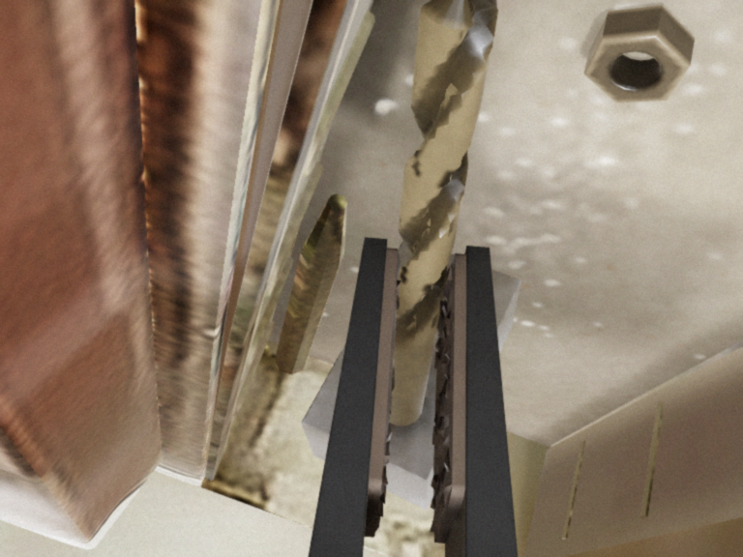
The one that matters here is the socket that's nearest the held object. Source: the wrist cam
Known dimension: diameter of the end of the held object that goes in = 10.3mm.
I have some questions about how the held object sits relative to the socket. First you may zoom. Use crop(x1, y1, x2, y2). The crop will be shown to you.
crop(330, 330, 500, 500)
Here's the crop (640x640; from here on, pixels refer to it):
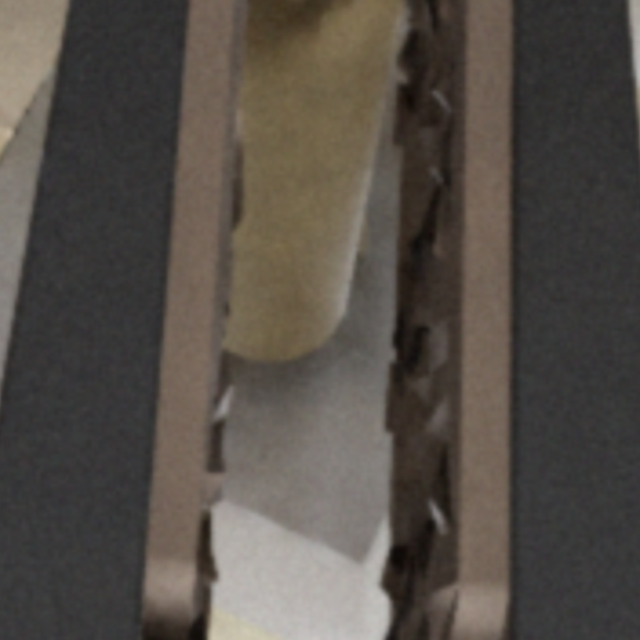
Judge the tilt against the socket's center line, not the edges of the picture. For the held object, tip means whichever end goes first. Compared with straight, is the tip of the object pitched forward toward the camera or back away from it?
The tip is pitched forward toward the camera.
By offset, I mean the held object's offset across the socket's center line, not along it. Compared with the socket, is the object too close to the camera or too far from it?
Too close
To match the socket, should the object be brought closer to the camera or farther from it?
Farther
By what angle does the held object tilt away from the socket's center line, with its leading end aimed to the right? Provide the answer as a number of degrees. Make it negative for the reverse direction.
-6
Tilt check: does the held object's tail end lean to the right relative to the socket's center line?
yes
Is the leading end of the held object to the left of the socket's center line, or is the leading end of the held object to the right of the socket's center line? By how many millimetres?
1.6 mm left
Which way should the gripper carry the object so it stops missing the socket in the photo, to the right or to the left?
It should carry it to the right.
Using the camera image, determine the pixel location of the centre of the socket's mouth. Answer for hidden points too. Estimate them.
(286, 229)
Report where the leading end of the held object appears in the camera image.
(267, 295)
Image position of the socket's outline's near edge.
(292, 306)
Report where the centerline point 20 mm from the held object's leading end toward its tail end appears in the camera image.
(289, 142)
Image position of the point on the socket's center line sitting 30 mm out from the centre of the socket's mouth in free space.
(274, 40)
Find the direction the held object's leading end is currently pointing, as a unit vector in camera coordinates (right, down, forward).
[-0.04, 0.59, 0.81]
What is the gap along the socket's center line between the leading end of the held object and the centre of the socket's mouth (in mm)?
5.4
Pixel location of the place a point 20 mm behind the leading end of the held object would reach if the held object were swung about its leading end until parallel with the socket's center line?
(257, 175)
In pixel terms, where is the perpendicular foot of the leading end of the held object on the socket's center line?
(284, 198)
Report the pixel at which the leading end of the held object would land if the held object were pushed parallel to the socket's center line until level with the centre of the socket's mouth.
(269, 323)
